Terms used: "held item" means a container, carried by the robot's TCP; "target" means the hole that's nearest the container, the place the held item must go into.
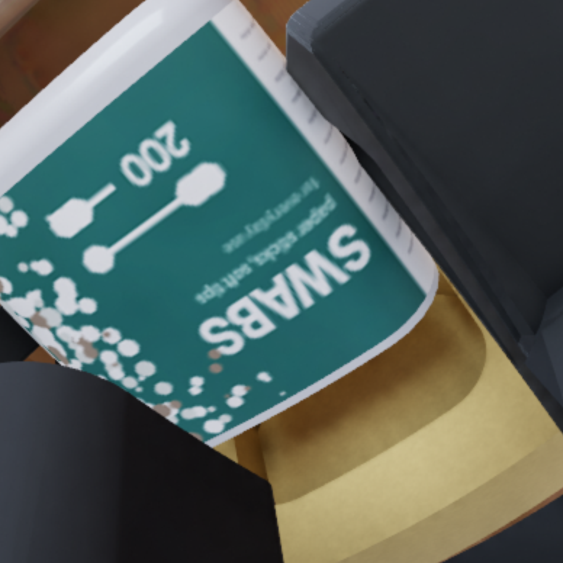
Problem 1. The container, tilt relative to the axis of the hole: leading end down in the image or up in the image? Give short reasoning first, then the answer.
Leading end at (285, 335)
50 mm back along its center line: (109, 140)
If it were straight, that would be at (95, 168)
The difference has a component of 31.4 px up in the image
At about 6.13 px/mm, that's 31.4 / 6.13 = 5.1 mm
Its tail end leans asin(5.1 / 50) = 6° that way, so its leading end points down in the image
Final answer: Down

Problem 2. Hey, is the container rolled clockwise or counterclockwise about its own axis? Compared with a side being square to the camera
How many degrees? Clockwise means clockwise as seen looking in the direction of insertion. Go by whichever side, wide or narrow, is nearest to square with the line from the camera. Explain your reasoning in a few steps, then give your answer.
Across its leading end, its midline runs from (163, 406) to (422, 242)
Square to the camera, that would run from (164, 438) to (398, 225)
So it's rolled about 20° clockwise
Final answer: 20° clockwise

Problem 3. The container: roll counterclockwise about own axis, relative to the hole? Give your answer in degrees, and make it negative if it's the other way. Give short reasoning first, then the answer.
Across its leading end, its midline runs from (163, 406) to (422, 242)
Matched to the hole, that would run from (163, 408) to (420, 241)
So it's rolled about 2° clockwise
Final answer: -2

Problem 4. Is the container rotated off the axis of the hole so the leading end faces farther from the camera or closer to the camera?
Closer

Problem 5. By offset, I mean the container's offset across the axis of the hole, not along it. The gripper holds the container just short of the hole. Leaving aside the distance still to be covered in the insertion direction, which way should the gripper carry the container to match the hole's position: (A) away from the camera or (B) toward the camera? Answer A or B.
A

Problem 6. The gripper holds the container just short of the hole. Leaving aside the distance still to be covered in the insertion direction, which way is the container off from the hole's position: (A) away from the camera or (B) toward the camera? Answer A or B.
B
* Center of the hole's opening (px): (345, 386)
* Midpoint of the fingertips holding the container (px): (184, 202)
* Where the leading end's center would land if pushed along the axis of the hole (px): (355, 392)
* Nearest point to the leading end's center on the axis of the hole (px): (276, 329)
